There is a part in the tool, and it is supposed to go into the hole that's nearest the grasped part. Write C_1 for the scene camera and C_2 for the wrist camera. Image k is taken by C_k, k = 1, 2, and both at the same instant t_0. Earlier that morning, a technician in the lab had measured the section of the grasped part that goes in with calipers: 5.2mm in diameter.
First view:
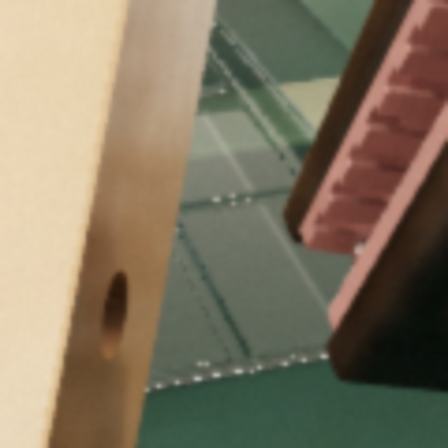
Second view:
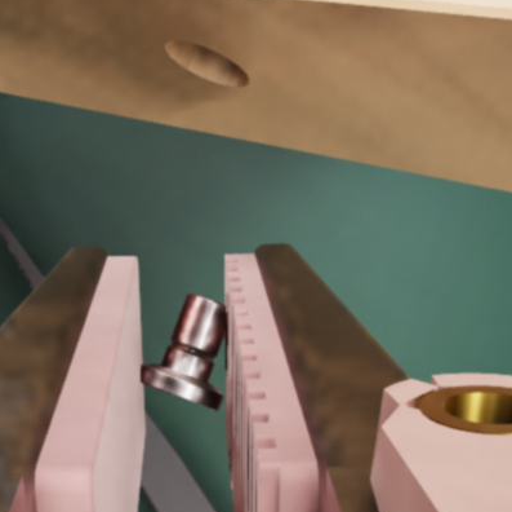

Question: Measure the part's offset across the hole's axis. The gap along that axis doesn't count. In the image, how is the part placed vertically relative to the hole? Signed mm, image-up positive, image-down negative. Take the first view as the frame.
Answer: +8.4 mm

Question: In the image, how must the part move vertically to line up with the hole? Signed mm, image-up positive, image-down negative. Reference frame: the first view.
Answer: -8.4 mm

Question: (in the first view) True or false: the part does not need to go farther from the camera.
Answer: True

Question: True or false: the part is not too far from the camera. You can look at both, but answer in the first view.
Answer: False
